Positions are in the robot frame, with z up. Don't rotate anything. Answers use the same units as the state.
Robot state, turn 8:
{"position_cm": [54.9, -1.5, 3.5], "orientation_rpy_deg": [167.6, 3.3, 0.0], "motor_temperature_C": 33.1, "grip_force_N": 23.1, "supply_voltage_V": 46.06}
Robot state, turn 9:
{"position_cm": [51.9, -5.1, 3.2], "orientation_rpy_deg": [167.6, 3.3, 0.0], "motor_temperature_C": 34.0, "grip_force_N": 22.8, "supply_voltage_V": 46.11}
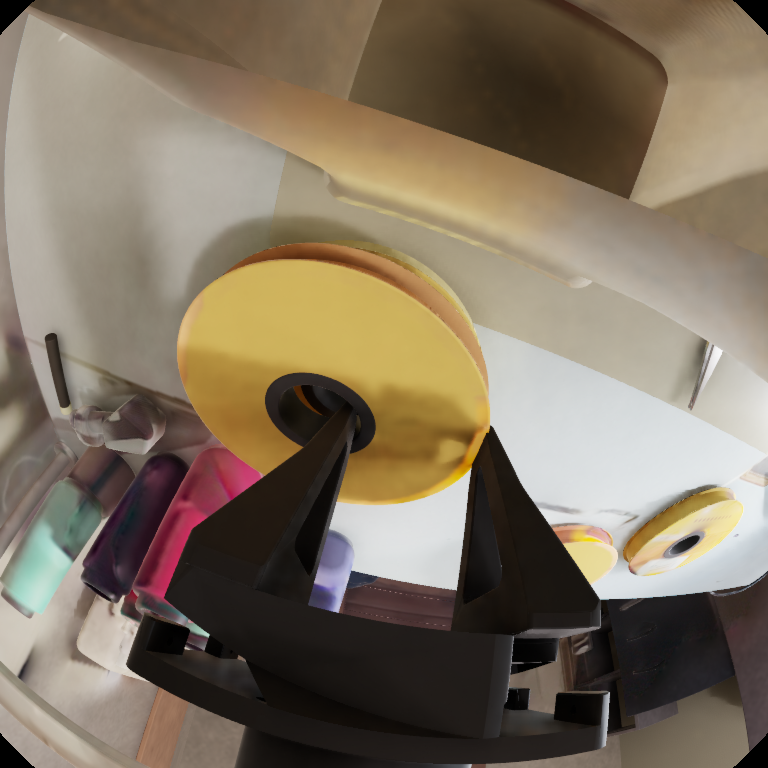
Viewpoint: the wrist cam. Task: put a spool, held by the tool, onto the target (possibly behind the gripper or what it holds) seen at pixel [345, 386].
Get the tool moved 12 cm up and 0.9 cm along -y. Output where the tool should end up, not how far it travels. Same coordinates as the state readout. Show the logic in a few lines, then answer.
Now at [51.9, -5.1, 3.2]
Move by [0.0, -0.9, 12.0]
x: 51.9 + 0.0 = 51.9
y: -5.1 - 0.9 = -6.0
z: 3.2 + 12.0 = 15.2
Answer: [51.9, -6.0, 15.2]
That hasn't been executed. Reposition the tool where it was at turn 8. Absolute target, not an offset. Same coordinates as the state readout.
[54.9, -1.5, 3.5]
